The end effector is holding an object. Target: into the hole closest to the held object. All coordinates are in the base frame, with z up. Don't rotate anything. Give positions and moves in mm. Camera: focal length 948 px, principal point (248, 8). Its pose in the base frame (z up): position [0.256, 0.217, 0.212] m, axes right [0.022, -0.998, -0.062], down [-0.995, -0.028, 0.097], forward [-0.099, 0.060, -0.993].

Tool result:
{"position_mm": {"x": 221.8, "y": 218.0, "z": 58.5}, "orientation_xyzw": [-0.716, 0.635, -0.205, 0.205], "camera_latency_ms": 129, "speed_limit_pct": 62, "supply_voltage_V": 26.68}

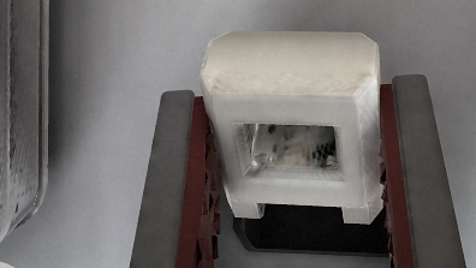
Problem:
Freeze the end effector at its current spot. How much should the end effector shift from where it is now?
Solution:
{"x": 0.0, "y": 0.0, "z": 0.0}
